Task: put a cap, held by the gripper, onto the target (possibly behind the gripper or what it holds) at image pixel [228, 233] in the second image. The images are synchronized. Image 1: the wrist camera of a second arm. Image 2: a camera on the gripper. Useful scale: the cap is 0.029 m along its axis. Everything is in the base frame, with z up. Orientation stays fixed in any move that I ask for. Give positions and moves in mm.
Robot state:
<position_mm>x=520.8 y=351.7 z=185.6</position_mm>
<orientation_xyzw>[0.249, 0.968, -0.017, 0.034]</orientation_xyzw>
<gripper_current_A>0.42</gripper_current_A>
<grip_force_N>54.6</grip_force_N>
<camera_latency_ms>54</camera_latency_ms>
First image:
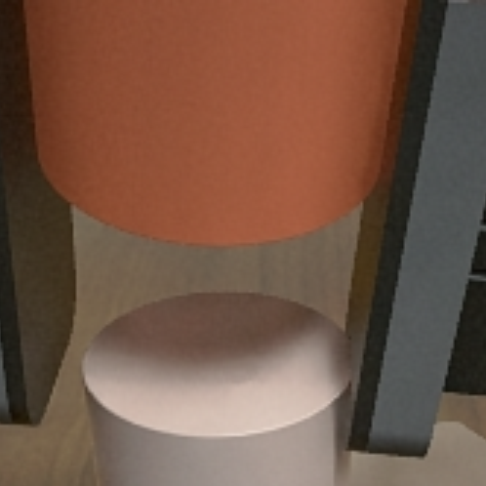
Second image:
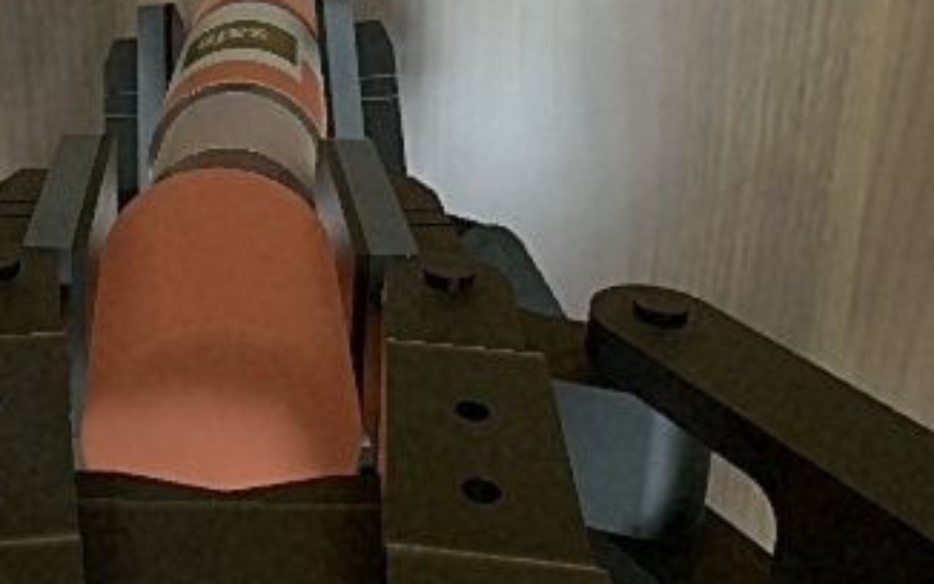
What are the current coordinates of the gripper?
x=520.8 y=351.7 z=185.6

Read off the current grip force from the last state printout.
54.6 N
